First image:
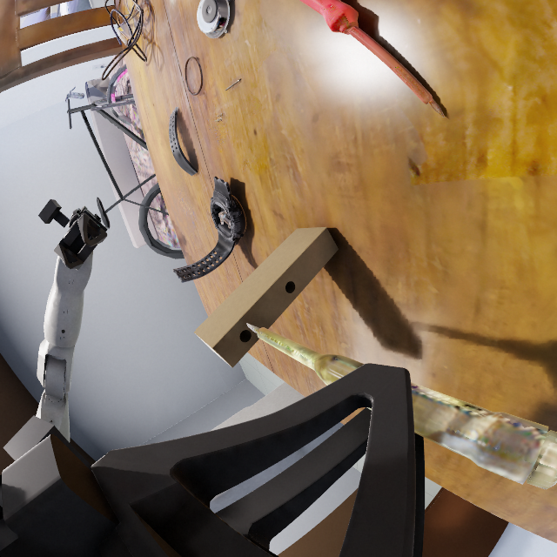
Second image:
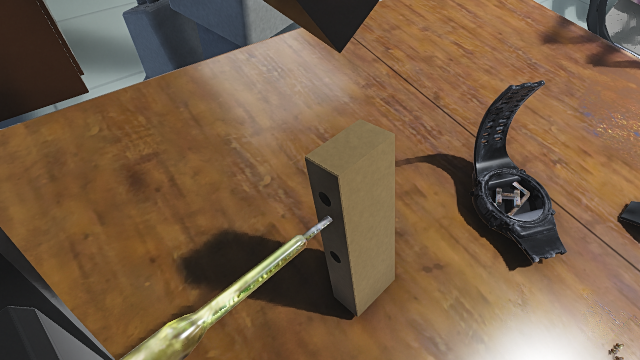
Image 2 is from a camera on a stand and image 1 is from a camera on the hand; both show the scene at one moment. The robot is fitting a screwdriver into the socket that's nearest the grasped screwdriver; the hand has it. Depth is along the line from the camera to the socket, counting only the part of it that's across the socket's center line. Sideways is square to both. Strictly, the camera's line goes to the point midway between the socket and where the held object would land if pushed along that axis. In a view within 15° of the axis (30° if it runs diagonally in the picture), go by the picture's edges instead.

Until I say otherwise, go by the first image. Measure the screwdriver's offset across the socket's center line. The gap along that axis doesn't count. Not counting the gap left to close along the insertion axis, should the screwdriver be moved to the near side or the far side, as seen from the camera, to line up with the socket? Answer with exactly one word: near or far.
far
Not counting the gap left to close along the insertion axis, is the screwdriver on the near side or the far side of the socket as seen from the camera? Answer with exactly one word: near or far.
near
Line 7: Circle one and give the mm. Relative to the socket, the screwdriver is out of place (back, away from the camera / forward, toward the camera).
Forward, toward the camera, 4.2 mm
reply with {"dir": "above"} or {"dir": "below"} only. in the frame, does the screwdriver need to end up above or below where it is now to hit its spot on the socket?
{"dir": "below"}
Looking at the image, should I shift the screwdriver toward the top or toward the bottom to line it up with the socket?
Shift it toward the bottom of the image.
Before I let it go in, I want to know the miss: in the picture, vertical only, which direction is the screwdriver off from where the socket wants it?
Up
